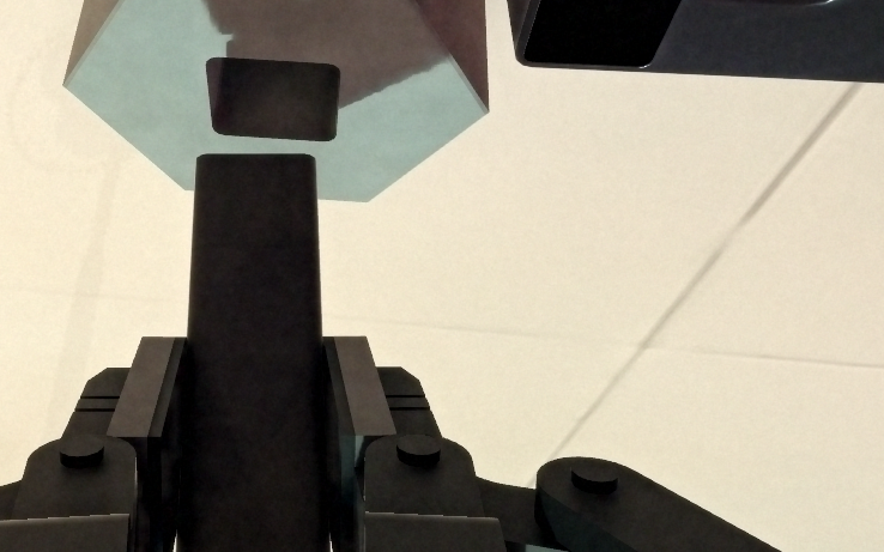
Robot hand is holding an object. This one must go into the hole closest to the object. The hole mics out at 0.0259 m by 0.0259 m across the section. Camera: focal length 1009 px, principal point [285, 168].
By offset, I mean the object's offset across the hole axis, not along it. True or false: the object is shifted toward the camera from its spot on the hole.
True

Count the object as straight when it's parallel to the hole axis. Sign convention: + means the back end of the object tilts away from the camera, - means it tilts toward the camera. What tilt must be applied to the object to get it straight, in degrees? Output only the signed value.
+3

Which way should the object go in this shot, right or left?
It should go right.

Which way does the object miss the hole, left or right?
left

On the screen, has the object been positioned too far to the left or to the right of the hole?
It has been positioned too far to the left.

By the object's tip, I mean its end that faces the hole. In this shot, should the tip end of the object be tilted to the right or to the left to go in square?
It should be tilted to the right.
